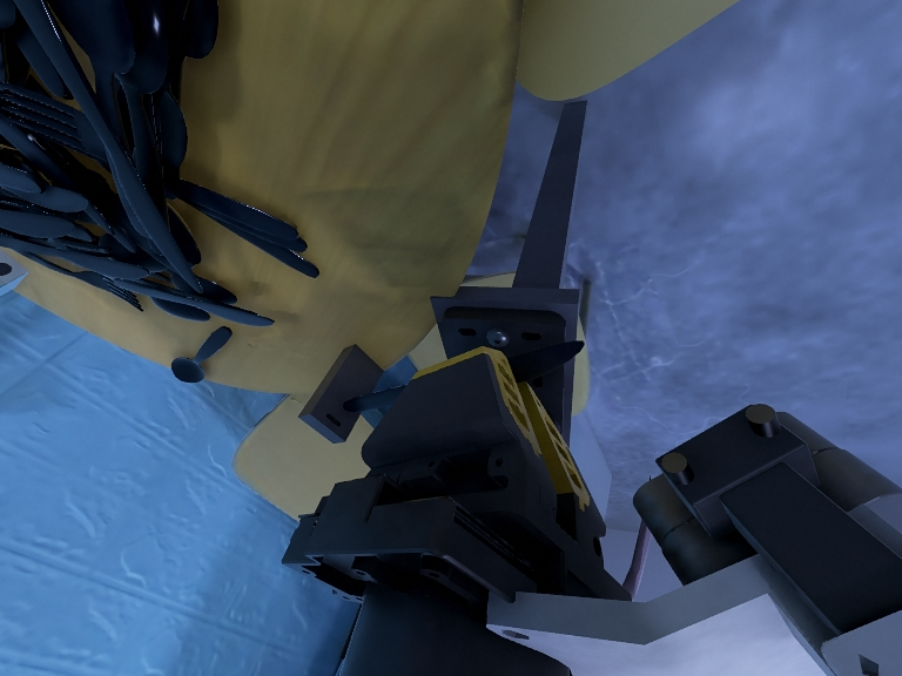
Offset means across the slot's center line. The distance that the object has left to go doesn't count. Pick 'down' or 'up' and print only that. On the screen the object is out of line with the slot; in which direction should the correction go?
down

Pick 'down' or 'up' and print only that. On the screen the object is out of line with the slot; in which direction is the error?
up

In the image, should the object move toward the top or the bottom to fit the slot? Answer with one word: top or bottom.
bottom

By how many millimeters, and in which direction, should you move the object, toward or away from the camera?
9 mm toward the camera

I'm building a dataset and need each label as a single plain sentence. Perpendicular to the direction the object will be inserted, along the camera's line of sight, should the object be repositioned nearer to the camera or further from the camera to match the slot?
It should be repositioned nearer to the camera.

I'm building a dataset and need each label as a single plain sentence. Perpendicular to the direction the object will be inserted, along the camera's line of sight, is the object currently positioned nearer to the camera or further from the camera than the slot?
It is positioned further from the camera.
